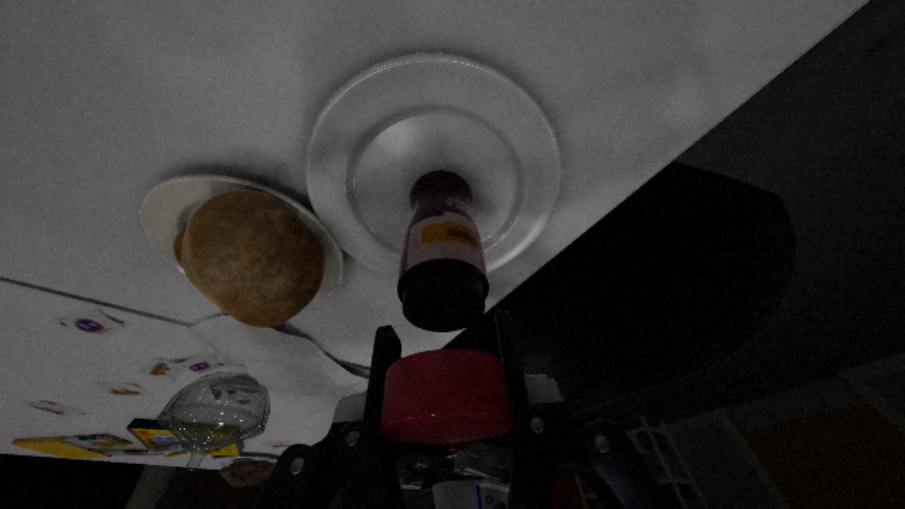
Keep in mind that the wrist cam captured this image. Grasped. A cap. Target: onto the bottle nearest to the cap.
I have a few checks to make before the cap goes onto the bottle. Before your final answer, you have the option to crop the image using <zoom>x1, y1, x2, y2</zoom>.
<zoom>320, 200, 570, 450</zoom>
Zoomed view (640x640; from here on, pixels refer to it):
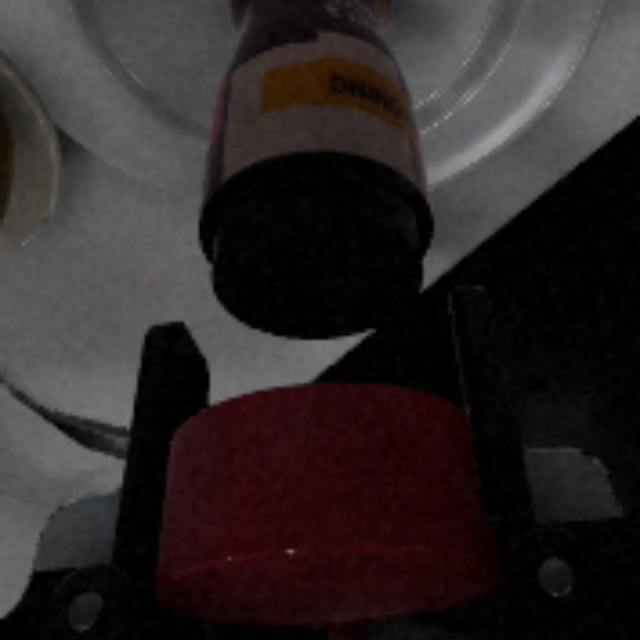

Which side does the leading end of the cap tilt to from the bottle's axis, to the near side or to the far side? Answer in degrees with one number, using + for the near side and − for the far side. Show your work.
If it were straight, the cap would be seen about 66° from end-on
It's seen about 71° from end-on
Its rear end leans 71 - 66 = 5° to the far side, so its leading end points to the near side
Final answer: 5

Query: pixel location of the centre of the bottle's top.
(318, 282)

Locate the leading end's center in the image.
(325, 445)

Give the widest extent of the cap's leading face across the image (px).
305 px

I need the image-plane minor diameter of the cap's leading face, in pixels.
110 px

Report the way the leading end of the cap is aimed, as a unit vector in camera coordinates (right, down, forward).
[-0.05, -0.74, 0.67]

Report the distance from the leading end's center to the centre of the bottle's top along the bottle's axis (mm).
33.0 mm

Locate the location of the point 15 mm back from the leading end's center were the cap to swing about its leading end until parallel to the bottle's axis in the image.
(327, 544)

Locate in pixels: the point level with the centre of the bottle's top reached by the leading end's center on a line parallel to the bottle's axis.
(320, 280)
